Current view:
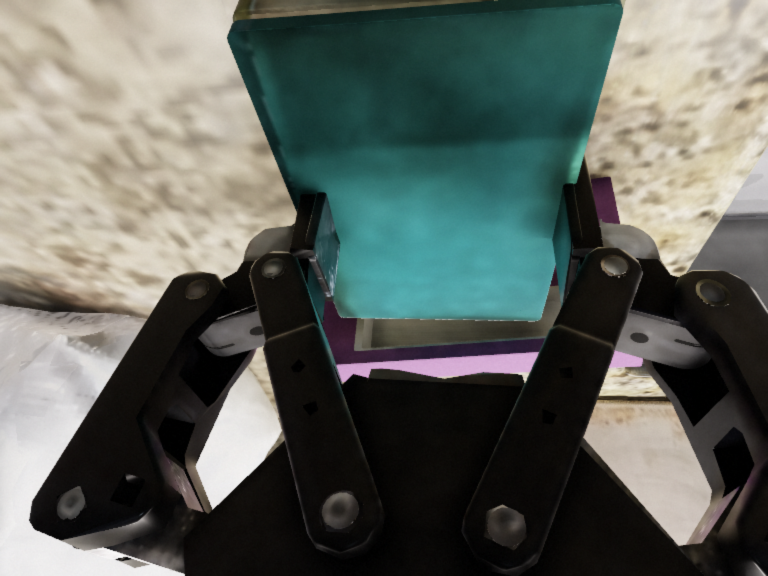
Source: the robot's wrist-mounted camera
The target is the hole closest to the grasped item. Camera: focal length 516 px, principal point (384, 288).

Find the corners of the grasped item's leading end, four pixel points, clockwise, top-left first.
(345, 282), (539, 283), (542, 322), (340, 318)
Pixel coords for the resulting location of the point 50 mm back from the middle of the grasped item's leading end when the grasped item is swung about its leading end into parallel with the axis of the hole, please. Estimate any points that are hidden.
(402, 220)
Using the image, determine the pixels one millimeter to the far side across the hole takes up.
2.3
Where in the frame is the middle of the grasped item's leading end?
(439, 301)
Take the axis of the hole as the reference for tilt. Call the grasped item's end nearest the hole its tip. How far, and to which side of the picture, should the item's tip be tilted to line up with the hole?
10° to the right
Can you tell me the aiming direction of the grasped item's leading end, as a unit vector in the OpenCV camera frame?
[0.12, 0.53, 0.84]
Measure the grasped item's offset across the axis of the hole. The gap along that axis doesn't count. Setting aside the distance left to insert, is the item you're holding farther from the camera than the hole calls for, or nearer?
Farther
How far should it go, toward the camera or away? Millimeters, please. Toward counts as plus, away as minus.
+4.9 mm
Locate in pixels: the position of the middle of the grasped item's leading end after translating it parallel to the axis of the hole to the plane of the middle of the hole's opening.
(444, 312)
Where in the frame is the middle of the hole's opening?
(458, 319)
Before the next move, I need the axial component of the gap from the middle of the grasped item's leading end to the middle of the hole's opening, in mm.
9.6 mm
